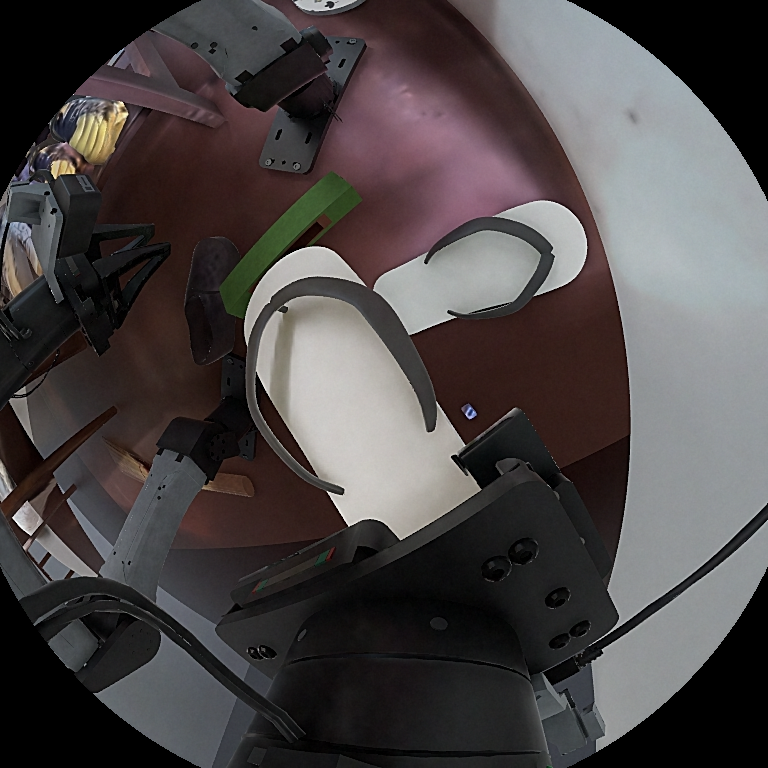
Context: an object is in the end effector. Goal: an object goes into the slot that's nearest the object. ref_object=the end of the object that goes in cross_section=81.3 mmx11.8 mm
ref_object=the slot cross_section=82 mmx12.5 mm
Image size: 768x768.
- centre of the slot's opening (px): (288, 256)
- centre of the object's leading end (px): (275, 271)
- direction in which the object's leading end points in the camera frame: [-0.53, -0.75, 0.40]
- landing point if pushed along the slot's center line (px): (270, 262)
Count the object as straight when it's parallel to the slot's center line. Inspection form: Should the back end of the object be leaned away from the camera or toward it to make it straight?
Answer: The back end should be leaned 5° away from the camera.
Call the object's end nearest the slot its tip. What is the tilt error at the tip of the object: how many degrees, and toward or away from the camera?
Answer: 5° away from the camera
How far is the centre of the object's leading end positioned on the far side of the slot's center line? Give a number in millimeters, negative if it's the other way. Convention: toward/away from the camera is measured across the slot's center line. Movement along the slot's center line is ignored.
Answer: -5
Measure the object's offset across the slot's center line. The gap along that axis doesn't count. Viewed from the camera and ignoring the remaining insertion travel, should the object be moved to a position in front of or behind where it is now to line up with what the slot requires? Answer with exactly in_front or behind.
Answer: behind
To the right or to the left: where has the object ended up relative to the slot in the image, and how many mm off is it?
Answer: To the left, 17 mm
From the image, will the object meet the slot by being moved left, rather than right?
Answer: No
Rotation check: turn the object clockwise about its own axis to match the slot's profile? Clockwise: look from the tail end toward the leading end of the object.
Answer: no
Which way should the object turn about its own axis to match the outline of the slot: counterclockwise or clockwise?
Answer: counterclockwise
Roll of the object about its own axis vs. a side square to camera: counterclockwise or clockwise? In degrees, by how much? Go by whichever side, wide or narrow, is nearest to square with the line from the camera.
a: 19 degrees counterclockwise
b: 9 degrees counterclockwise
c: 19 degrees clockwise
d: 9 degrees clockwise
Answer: a
